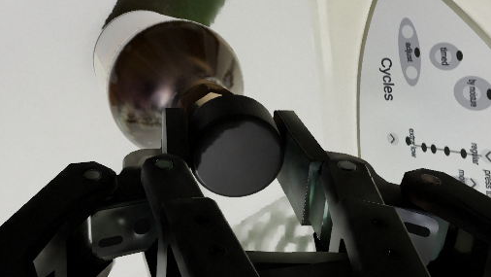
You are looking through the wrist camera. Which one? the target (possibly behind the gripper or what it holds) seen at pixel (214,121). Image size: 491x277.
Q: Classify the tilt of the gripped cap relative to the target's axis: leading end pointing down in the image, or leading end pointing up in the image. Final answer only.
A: Up

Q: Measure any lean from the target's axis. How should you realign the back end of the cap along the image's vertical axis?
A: Tilt it up

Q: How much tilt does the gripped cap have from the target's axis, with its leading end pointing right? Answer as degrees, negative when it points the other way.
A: 10

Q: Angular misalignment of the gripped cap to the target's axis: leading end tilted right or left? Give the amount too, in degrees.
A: Right, 10°
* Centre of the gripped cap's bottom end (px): [230, 134]
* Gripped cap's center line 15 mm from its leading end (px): [237, 158]
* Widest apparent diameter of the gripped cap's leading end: 90 px
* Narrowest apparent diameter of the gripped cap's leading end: 79 px
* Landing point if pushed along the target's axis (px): [214, 120]
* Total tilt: 16°
